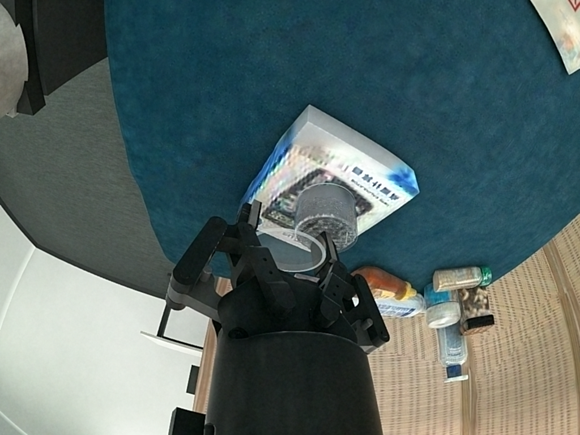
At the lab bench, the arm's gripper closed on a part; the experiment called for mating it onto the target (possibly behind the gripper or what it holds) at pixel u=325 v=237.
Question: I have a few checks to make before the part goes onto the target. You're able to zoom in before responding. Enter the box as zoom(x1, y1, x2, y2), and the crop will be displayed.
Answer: zoom(140, 70, 370, 300)
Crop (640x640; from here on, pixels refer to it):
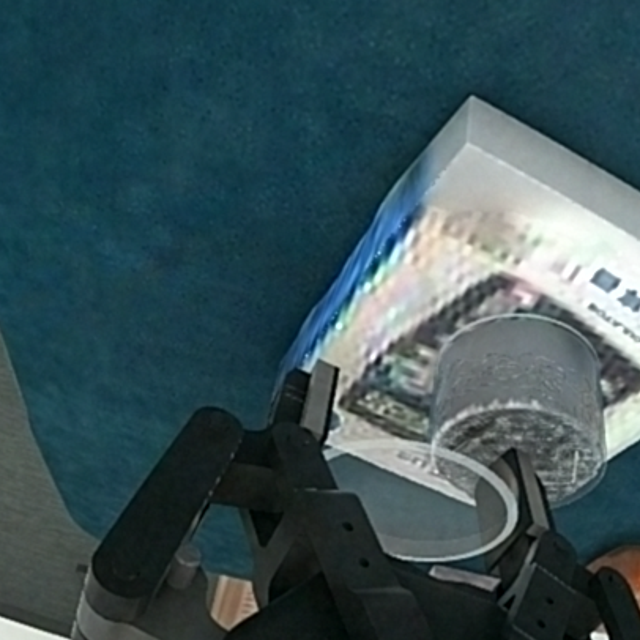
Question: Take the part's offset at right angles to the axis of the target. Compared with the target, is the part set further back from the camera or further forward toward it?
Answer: Further forward
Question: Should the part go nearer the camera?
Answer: No
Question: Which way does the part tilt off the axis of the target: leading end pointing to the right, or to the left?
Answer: right
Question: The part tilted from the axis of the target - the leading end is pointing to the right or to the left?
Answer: right
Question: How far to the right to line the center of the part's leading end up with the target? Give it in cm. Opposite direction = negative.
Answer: +3.04
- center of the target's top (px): [515, 466]
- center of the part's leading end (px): [409, 487]
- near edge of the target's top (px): [525, 407]
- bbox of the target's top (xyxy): [424, 407, 606, 513]
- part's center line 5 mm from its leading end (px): [407, 503]
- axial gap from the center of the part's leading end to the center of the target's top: 2.35 cm
